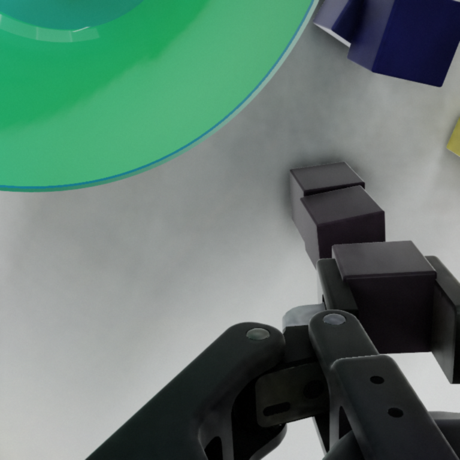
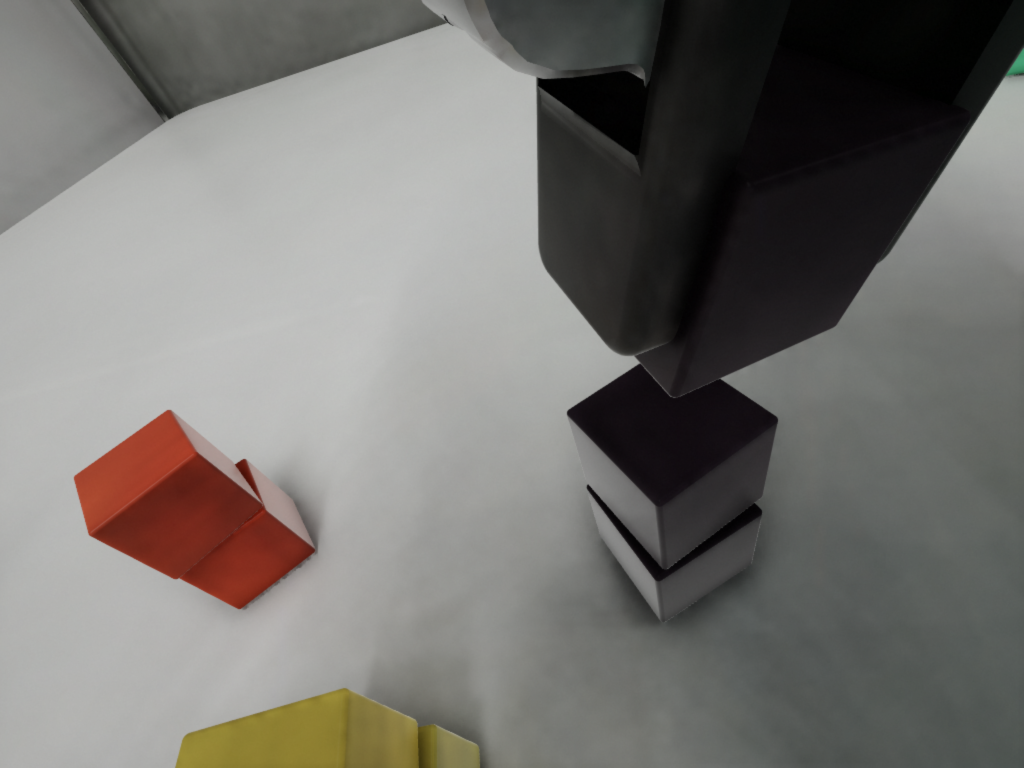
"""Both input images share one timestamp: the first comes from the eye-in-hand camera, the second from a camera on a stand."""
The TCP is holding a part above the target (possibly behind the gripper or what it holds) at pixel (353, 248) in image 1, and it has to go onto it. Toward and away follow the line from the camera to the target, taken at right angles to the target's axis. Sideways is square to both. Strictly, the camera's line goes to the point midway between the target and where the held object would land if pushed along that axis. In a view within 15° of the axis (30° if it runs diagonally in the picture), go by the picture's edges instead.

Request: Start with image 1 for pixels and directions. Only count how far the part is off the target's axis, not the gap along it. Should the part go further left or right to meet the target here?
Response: right

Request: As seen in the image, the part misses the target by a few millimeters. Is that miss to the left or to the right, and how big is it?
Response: To the left, 0.7 mm

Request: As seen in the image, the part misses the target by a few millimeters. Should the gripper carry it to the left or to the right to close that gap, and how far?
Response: To the right, 0.7 mm

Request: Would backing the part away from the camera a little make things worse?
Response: No

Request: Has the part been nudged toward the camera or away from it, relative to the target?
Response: Toward it

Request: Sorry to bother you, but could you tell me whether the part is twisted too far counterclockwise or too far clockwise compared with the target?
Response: Clockwise

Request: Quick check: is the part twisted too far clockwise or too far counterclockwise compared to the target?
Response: clockwise

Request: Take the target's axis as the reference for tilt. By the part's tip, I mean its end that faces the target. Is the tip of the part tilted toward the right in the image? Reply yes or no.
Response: yes

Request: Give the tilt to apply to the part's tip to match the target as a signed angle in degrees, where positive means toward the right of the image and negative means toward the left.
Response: -4°

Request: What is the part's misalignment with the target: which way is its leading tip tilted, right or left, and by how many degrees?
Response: Right, 4 degrees

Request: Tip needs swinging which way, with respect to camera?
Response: Toward the camera.

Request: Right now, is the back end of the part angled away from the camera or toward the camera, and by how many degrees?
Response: Toward the camera, 13 degrees

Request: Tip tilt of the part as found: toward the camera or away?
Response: As found, the tip is tilted 13° away from the camera.
